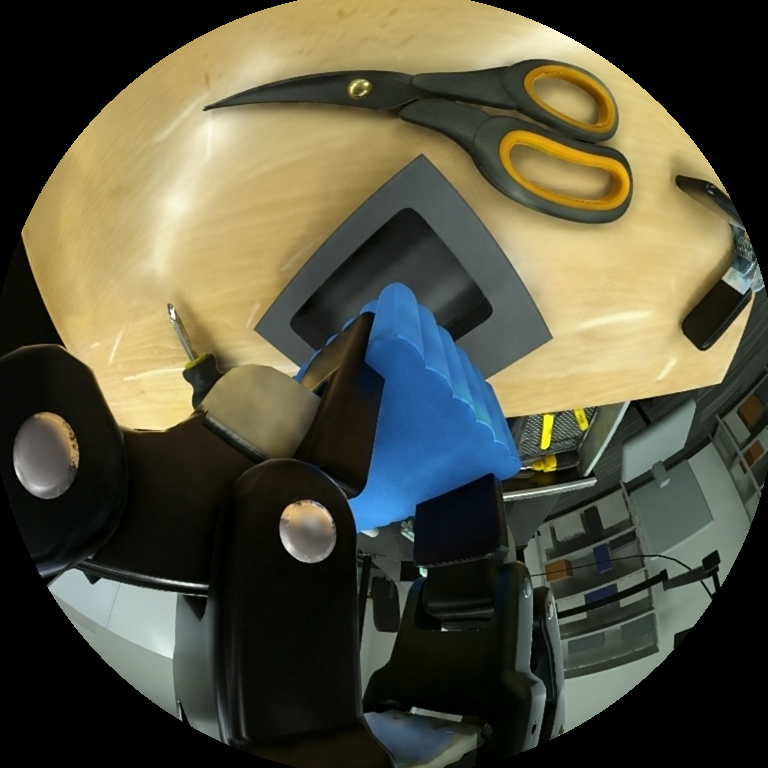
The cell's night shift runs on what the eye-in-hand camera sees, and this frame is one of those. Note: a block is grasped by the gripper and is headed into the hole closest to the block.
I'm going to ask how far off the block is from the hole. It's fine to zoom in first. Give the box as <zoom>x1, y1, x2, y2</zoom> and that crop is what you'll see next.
<zoom>180, 120, 570, 510</zoom>
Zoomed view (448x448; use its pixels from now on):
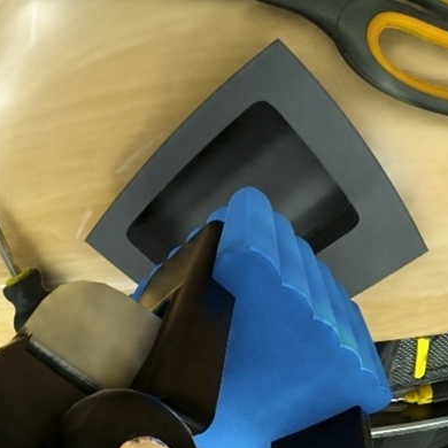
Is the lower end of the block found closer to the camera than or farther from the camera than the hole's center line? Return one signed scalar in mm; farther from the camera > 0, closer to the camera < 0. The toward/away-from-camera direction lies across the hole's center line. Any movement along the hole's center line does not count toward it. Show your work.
Leading end at (220, 322), hole at (236, 226)
Gap along the axis ≈ 30.3 mm
Pushed straight in, it lands at (231, 262)
Its miss has a component of 35.7 px farther from the camera
Scale that way ≈ 2.62 px/mm
Offset = 35.7 / 2.62 = 13.6 mm
Final answer: +13.6
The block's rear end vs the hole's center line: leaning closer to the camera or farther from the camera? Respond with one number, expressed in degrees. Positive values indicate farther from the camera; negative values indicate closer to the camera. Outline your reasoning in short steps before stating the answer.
If it were straight, the block would be seen about 44° from end-on
It's seen about 42° from end-on
Its rear end leans 44 - 42 = 2° closer to the camera, so its leading end points farther from the camera
Final answer: -2
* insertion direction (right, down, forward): [0.09, -0.64, 0.76]
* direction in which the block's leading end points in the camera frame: [0.06, -0.61, 0.79]
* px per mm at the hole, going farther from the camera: 2.8
